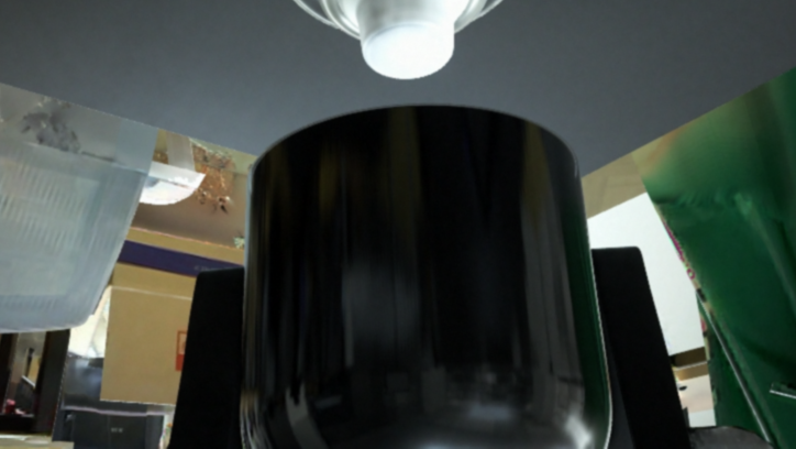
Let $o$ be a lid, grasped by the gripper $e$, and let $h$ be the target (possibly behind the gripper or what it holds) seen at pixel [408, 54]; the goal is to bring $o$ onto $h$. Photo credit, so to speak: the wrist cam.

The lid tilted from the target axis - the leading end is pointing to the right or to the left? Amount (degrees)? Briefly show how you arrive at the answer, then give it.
Leading end at [413, 189]
30 mm back along its center line: [423, 376]
If it were straight, that would be at [425, 374]
The difference has a component of 1.7 px to the left
At about 6.9 px/mm, that's 1.7 / 6.9 = 0.2 mm
Its rear end leans asin(0.2 / 30) = 0° that way
Final answer: 0°

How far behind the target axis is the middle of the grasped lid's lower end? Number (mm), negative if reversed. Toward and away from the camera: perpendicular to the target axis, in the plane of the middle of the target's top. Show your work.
Leading end at [413, 189], target at [408, 54]
Gap along the axis ≈ 27.3 mm
Pushed straight on, it lands at [405, 52]
Its miss has a component of 1.8 px toward the viewer
Scale that way ≈ 3.49 px/mm
Offset = 1.8 / 3.49 = 0.5 mm
Final answer: -0.5

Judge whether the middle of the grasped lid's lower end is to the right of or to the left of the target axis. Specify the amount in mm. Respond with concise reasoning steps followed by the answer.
Leading end at [413, 189], target at [408, 54]
Gap along the axis ≈ 27.3 mm
Pushed straight on, it lands at [405, 52]
Its miss has a component of 2.6 px to the left
Scale that way ≈ 5.6 px/mm
Offset = 2.6 / 5.6 = 0.5 mm
Final answer: 0.5 mm left

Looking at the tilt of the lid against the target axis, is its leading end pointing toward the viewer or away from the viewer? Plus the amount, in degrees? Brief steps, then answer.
If it were straight, the lid would be seen about 63° from end-on
It's seen about 65° from end-on
Its rear end leans 65 - 63 = 2° away from the viewer, so its leading end points toward the viewer
Final answer: 2° toward
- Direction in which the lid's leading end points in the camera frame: [-0.05, -0.92, 0.40]
